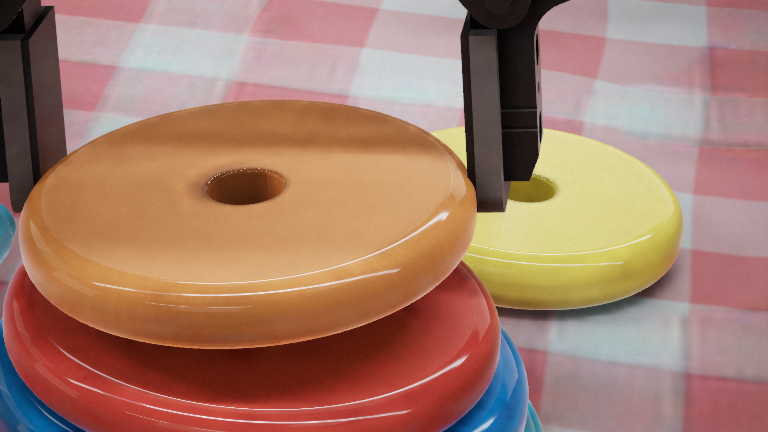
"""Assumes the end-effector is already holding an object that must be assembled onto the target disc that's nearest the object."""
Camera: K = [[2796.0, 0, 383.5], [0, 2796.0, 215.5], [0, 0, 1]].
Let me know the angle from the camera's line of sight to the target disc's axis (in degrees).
61°

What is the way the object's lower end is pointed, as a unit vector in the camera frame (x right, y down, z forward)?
[0.06, 0.89, 0.45]

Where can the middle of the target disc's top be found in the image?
(254, 293)

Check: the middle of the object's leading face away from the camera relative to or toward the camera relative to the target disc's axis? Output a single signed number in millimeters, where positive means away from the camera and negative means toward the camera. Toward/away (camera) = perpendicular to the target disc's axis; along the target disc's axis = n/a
-1.0

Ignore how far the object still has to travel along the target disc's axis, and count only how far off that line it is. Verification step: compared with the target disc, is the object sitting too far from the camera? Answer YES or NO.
NO

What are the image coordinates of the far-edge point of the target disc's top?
(261, 186)

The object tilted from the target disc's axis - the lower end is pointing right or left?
right

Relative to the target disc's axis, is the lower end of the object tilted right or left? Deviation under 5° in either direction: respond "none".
right

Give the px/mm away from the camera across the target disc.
2.5

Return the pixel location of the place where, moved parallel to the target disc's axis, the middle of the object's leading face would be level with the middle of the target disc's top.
(247, 295)

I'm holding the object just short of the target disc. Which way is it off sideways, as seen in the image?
Left.

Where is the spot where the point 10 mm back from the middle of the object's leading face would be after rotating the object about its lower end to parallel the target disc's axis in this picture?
(253, 200)

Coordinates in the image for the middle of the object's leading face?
(250, 246)

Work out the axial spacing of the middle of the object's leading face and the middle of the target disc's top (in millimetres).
10.9 mm

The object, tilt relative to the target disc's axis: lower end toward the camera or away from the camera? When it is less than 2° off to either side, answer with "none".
none
